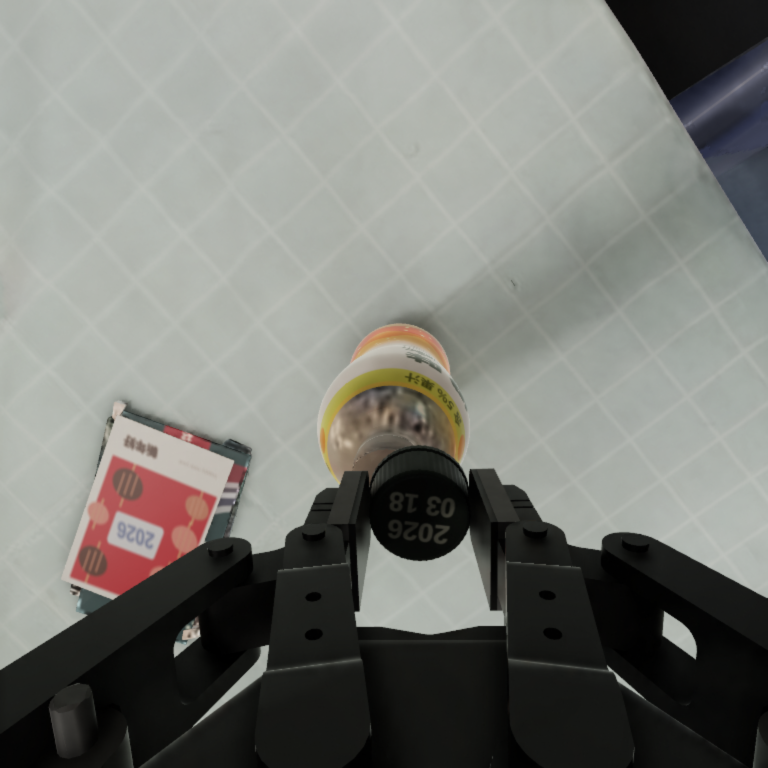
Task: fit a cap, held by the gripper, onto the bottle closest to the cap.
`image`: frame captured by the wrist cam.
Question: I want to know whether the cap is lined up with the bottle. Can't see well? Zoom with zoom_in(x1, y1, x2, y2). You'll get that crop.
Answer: zoom_in(310, 360, 540, 590)
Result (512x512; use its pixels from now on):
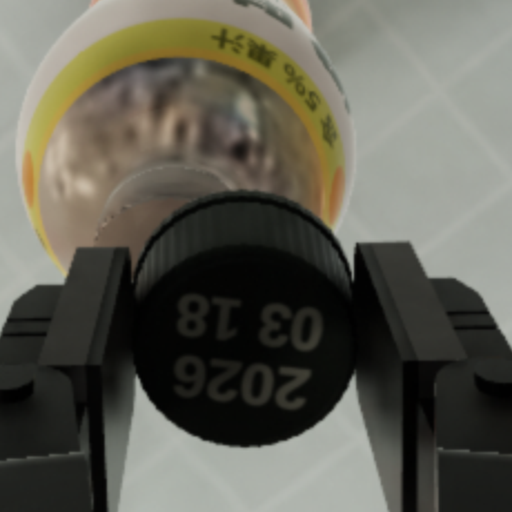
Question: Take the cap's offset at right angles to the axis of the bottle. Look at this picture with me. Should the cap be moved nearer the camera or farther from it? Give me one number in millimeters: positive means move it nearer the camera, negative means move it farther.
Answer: -3.3 mm
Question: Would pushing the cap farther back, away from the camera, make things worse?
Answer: No
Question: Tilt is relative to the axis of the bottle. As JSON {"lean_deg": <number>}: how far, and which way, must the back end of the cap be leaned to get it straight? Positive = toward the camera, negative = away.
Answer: {"lean_deg": 3.6}
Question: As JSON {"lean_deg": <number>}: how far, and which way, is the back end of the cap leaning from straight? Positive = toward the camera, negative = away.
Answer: {"lean_deg": -3.6}
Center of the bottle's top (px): (171, 278)
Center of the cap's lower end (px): (242, 290)
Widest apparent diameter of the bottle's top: 168 px
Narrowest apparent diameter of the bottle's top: 156 px
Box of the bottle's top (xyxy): [87, 199, 255, 355]
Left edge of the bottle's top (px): (87, 275)
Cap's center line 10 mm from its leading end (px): (244, 326)
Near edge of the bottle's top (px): (173, 197)
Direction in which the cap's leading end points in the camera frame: [0.04, -0.27, 0.96]
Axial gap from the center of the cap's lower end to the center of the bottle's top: 11.0 mm
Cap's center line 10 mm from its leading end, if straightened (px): (243, 322)
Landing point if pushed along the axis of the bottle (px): (240, 260)
